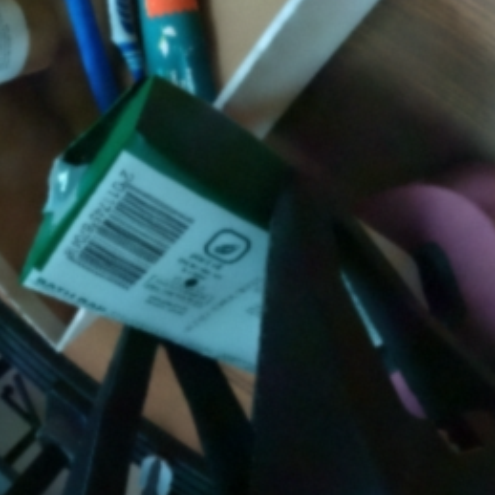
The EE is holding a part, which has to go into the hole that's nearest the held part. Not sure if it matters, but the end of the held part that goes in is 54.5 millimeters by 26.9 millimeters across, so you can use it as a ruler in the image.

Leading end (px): [348, 325]
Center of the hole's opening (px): [366, 332]
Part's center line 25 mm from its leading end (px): [286, 295]
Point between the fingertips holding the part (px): [222, 242]
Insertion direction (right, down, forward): [0.76, 0.42, 0.50]
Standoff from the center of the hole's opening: 4.6 mm
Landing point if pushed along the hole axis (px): [358, 329]
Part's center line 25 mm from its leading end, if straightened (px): [282, 300]
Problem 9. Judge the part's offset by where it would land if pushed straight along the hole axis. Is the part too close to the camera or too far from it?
Too far
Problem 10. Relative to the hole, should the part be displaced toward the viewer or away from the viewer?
Toward the viewer
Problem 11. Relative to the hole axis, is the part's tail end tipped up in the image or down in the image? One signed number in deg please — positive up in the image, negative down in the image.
4.0
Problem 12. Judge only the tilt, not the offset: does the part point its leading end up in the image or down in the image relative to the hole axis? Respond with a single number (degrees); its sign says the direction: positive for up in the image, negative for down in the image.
-4.0
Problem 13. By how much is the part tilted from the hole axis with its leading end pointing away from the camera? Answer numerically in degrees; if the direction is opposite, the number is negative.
1.6
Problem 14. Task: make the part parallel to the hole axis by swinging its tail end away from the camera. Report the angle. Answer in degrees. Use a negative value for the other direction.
1.6
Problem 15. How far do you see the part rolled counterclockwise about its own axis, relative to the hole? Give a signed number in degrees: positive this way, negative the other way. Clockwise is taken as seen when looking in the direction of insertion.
0.2
